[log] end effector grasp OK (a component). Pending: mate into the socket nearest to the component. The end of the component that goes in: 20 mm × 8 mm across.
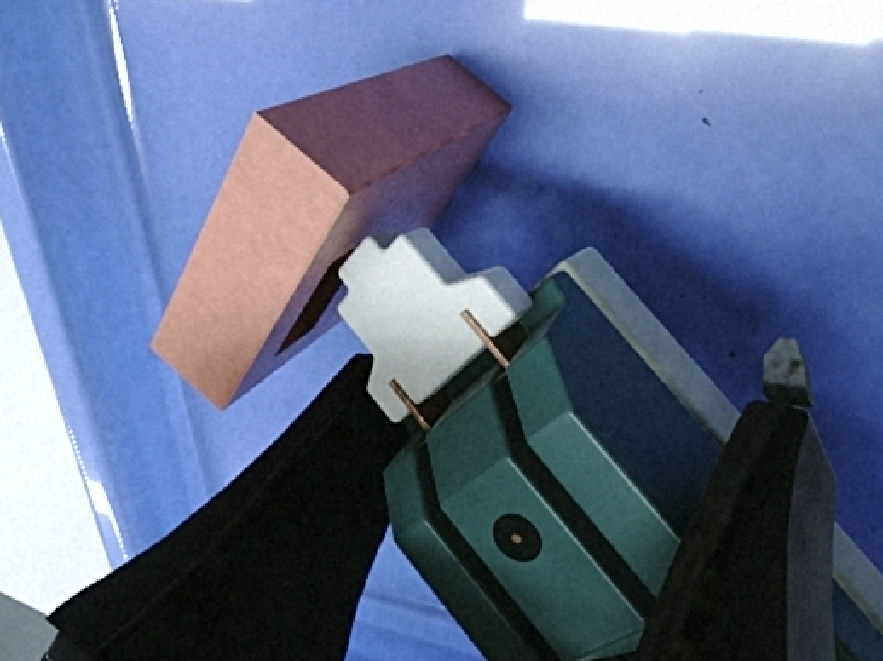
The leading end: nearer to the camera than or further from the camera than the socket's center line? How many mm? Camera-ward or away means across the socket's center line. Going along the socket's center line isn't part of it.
Nearer, 11 mm
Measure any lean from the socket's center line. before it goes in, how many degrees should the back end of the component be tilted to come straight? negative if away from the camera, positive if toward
-3°
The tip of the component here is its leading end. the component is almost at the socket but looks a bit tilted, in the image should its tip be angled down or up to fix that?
its tip should be angled down.
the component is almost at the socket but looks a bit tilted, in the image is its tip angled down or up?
its tip is angled up.
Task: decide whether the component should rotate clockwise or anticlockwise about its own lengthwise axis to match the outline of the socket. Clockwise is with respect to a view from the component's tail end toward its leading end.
Anticlockwise
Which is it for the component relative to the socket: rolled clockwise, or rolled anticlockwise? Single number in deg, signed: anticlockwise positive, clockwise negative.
-3
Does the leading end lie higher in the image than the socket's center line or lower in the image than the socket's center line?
Higher
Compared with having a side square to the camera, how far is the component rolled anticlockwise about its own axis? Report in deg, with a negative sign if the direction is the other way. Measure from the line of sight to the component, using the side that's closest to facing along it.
34
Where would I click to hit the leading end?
(364, 249)
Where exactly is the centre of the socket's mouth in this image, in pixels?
(321, 298)
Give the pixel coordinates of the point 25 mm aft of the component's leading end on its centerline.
(457, 363)
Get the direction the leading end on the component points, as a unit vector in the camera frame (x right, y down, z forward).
[-0.63, -0.77, 0.14]
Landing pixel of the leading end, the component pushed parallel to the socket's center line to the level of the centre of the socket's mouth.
(354, 241)
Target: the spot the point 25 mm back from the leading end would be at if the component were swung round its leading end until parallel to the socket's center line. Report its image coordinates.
(476, 345)
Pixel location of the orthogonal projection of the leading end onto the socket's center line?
(330, 306)
